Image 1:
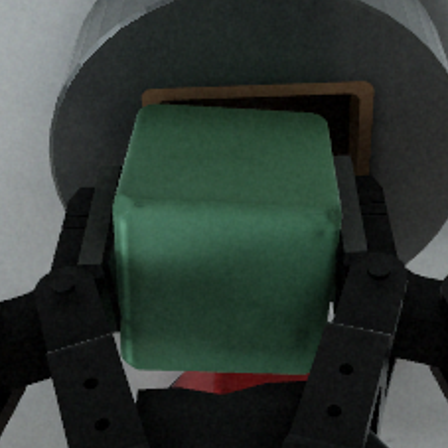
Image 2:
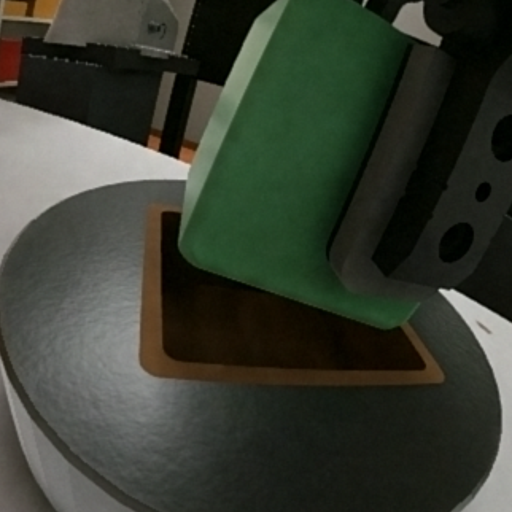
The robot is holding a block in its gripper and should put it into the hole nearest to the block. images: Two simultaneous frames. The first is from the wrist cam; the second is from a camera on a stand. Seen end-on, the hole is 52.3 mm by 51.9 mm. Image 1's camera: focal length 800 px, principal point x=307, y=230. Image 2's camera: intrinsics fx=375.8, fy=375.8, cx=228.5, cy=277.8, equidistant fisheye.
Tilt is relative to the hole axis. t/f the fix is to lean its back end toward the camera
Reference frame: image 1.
false
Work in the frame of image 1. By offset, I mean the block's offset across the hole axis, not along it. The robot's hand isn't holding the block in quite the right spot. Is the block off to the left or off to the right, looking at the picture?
It's off to the left.
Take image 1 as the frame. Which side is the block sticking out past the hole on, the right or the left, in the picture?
left
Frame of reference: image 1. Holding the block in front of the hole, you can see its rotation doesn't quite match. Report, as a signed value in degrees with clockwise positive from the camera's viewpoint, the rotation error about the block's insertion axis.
+6 degrees
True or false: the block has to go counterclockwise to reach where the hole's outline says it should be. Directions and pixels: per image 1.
True.
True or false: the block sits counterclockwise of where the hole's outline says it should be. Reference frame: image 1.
False.
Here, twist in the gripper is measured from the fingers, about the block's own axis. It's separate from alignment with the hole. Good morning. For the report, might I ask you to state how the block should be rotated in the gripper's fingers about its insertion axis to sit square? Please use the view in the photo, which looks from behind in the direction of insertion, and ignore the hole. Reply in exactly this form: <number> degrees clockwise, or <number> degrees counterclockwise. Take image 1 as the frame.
6 degrees counterclockwise
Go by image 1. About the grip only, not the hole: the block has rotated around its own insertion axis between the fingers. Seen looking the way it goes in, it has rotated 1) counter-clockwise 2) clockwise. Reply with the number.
2
